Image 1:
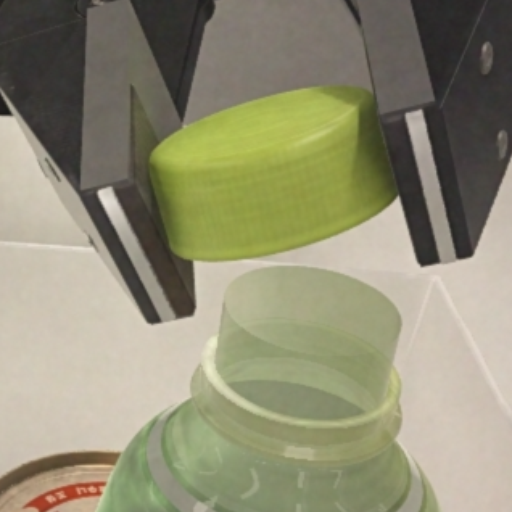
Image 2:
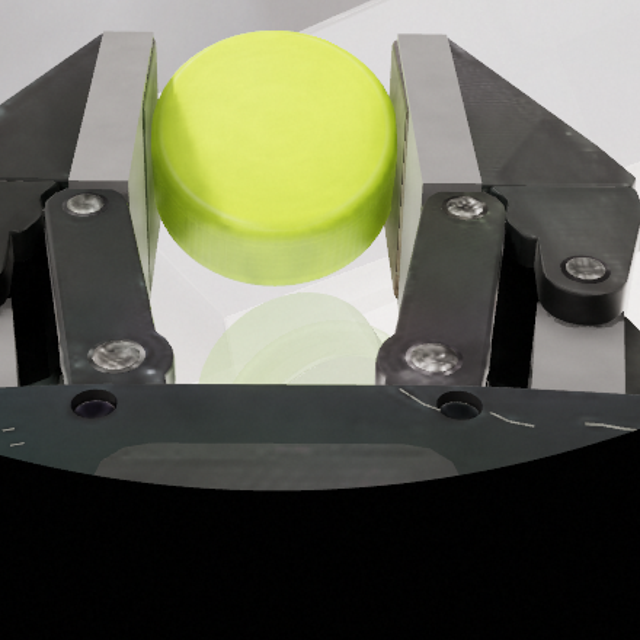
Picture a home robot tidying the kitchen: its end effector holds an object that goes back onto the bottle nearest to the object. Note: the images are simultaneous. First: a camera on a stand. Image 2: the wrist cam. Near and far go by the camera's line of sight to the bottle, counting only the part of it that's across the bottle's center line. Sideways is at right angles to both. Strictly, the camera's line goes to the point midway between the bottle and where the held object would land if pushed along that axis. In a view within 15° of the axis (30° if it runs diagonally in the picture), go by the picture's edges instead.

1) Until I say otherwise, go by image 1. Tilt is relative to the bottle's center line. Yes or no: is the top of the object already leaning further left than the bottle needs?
yes
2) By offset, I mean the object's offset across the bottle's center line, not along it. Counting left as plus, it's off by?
6.0 mm
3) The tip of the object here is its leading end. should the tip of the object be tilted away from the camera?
yes
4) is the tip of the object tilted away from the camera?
no
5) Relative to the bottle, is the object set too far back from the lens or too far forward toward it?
Too far forward toward the lens, 15.2 mm.
